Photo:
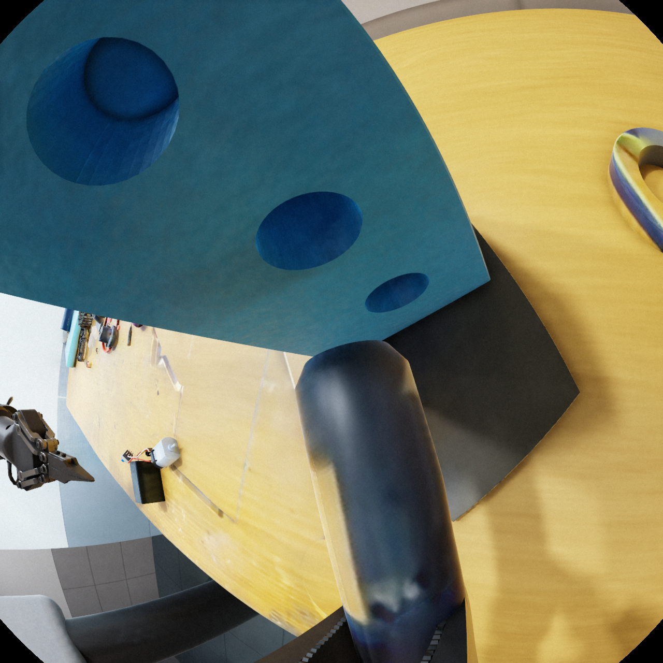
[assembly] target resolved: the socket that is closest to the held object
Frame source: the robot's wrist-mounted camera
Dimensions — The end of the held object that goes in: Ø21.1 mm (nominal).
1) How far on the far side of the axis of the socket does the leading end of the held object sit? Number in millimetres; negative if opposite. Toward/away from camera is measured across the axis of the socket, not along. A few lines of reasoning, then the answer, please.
Leading end at (347, 358), socket at (310, 235)
Gap along the axis ≈ 25.1 mm
Pushed straight in, it lands at (310, 253)
Its miss has a component of 16.9 px further from the camera
Scale that way ≈ 3.02 px/mm
Offset = 16.9 / 3.02 = 5.6 mm
Answer: 5.6
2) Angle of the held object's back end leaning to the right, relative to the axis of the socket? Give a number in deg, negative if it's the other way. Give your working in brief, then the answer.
Leading end at (347, 358)
50 mm back along its center line: (408, 617)
If it were straight, that would be at (431, 610)
The difference has a component of 23.5 px to the left
At about 5.75 px/mm, that's 23.5 / 5.75 = 4.1 mm
Its back end leans asin(4.1 / 50) = 5° that way, so its leading end points to the right
Answer: -5
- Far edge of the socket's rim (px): (321, 265)
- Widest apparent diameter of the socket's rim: 111 px
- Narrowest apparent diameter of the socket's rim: 73 px
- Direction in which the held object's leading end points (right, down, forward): [-0.21, -0.89, 0.39]
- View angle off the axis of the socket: 48 degrees
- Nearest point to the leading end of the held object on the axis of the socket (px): (350, 346)
